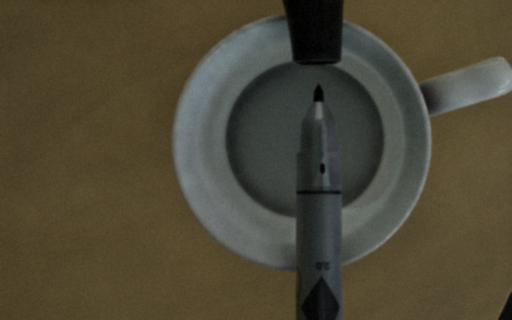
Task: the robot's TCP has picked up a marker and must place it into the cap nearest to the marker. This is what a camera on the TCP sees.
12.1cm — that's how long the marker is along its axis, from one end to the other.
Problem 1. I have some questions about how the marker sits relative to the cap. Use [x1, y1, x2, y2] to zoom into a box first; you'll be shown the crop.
[260, 40, 390, 170]
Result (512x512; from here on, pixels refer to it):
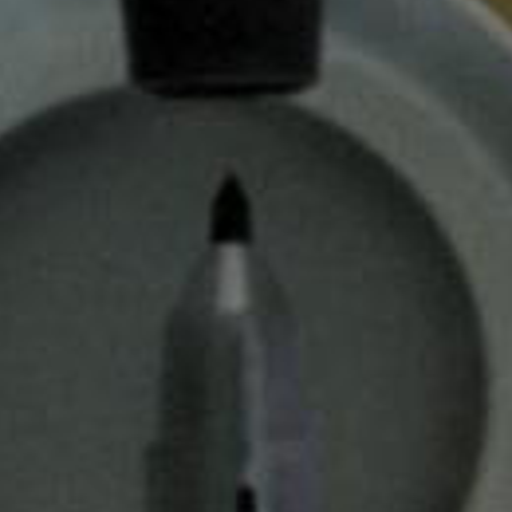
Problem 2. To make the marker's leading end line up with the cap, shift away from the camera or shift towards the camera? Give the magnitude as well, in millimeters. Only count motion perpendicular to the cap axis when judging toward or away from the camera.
Can't tell exactly from this view: probably between 6.0 mm towards and 7.0 mm away. A closer look or another angle would help.
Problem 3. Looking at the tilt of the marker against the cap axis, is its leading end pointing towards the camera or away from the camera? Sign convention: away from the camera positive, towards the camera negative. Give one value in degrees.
7
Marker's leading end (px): (230, 168)
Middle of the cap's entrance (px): (223, 88)
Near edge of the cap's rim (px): (223, 79)
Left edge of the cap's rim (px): (141, 89)
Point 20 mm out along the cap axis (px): (221, 324)
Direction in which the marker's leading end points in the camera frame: [0.01, -1.00, 0.06]
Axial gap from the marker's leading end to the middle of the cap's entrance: 6.6 mm
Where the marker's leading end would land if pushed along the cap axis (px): (231, 90)
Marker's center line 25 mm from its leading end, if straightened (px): (228, 458)
